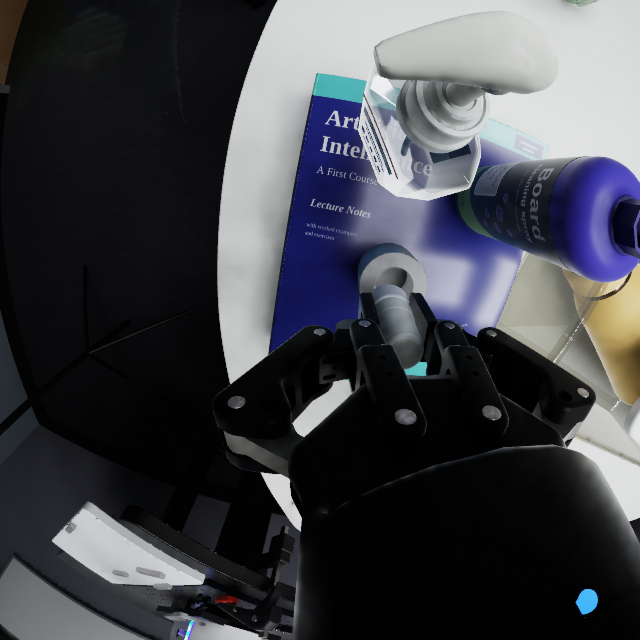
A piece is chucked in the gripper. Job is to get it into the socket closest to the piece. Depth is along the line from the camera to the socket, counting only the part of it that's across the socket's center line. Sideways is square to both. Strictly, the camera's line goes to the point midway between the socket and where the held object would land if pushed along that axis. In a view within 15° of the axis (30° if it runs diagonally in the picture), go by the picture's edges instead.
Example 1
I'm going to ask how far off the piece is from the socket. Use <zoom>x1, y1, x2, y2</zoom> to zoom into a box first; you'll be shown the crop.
<zoom>310, 240, 460, 390</zoom>
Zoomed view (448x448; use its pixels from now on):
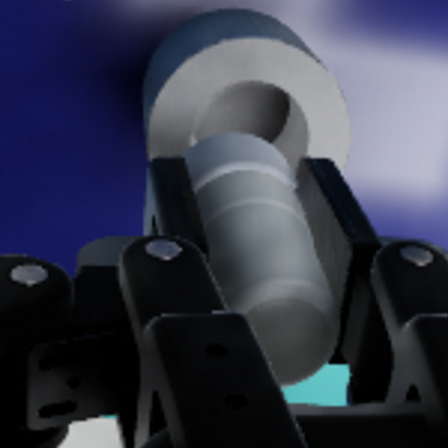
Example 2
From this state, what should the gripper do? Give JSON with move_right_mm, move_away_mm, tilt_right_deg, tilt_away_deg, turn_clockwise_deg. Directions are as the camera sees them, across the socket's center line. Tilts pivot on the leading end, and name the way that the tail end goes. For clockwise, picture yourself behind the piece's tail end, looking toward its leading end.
{"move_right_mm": 7.6, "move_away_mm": -0.1, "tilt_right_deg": -1, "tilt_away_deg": -5, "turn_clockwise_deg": 0}
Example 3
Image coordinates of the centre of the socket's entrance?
(250, 139)
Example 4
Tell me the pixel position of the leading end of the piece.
(229, 192)
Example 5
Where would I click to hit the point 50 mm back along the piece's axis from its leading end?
(278, 337)
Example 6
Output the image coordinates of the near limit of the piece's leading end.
(208, 135)
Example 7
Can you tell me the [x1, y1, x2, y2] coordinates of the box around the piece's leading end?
[164, 131, 292, 249]
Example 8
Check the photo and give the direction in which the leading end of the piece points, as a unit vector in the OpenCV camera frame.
[0.04, -0.46, 0.88]
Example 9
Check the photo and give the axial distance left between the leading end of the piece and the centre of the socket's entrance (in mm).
24.5 mm
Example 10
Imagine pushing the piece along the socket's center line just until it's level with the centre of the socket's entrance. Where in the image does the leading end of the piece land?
(217, 151)
